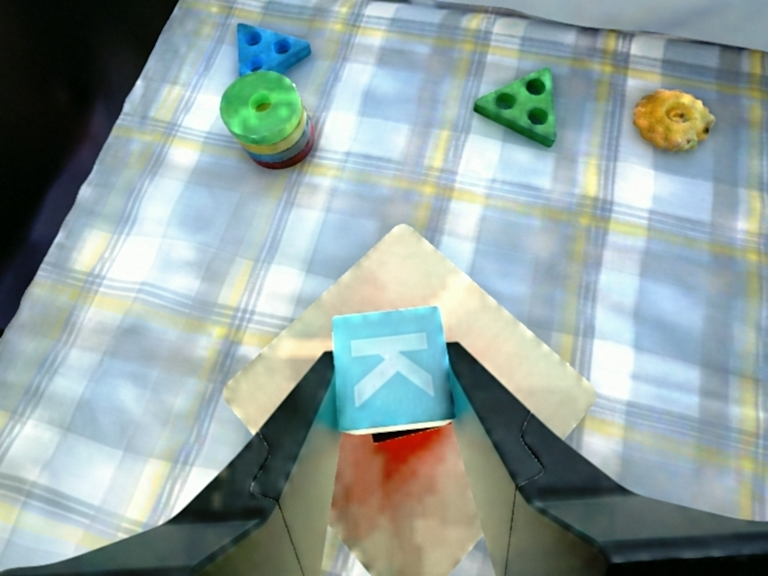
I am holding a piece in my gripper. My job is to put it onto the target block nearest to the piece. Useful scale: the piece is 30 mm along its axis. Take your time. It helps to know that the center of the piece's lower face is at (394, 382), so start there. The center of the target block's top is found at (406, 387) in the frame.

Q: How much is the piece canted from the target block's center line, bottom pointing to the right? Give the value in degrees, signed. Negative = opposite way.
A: +0.7
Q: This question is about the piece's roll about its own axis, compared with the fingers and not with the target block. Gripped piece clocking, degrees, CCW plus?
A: +2.0°
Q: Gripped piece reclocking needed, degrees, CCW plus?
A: -2.0°
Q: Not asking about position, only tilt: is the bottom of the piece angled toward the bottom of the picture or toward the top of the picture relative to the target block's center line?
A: Down
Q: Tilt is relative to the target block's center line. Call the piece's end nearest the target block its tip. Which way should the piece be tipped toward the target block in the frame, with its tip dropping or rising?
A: rising
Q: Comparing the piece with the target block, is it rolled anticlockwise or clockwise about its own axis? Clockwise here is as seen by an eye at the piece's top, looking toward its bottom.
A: Clockwise
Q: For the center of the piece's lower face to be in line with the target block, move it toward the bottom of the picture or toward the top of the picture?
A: Down
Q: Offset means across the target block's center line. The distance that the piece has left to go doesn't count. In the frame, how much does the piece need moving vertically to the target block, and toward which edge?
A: 1.3 mm, toward the bottom edge
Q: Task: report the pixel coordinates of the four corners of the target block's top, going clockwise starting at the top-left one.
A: (352, 354), (438, 333), (463, 421), (373, 445)
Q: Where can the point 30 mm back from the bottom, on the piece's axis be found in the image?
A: (391, 365)
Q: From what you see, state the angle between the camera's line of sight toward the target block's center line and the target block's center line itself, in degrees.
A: 4.1°
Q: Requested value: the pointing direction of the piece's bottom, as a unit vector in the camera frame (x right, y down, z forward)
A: [0.05, 0.35, 0.93]
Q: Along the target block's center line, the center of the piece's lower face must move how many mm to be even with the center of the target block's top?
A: Can't tell exactly when looking along the axis: about 1 to 16 mm. A side view would help.
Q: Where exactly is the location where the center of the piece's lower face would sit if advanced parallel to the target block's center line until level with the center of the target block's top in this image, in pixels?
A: (395, 383)
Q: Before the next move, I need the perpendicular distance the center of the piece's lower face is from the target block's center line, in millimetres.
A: 4.1 mm
